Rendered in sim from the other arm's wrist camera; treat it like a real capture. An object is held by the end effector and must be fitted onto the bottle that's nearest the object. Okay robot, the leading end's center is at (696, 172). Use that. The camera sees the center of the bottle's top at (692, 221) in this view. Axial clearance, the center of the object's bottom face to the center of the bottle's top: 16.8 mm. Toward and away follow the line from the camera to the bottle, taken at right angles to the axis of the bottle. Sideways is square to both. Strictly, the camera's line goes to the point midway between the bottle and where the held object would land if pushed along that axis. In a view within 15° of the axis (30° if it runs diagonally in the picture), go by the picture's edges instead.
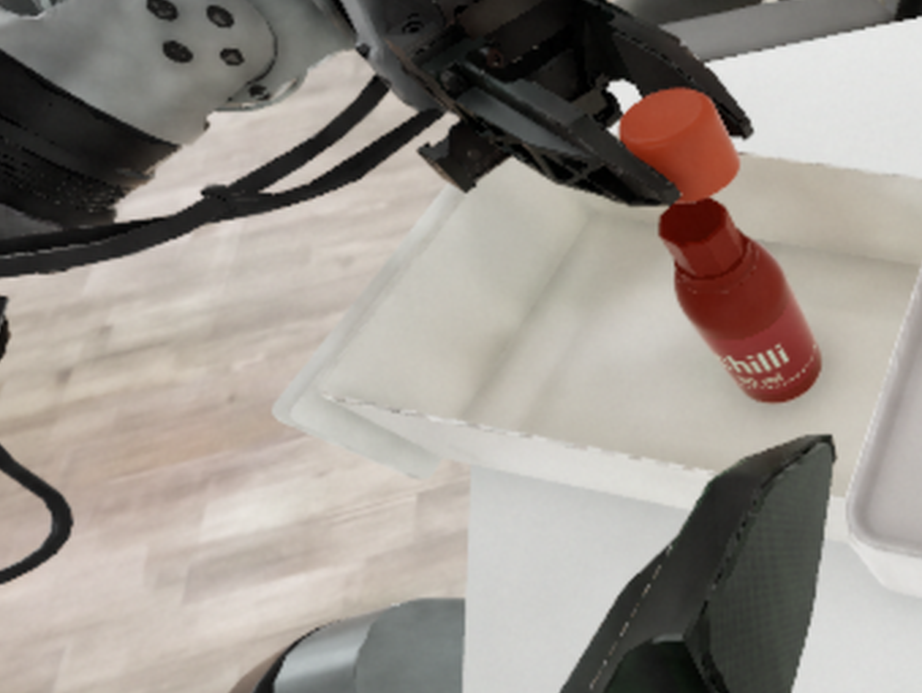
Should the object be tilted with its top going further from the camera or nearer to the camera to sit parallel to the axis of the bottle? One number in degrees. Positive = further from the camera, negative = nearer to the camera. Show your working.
Leading end at (696, 172)
20 mm back along its center line: (663, 114)
If it were straight, that would be at (666, 117)
The difference has a component of 4.4 px further from the camera
At about 2.17 px/mm, that's 4.4 / 2.17 = 2.0 mm
Its top leans asin(2.0 / 20) = 6° that way, so its leading end points nearer to the camera
So: -6
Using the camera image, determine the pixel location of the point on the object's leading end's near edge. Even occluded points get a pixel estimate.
(710, 197)
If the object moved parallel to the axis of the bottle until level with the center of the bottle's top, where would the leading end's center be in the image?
(717, 211)
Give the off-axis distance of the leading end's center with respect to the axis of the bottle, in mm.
9.2
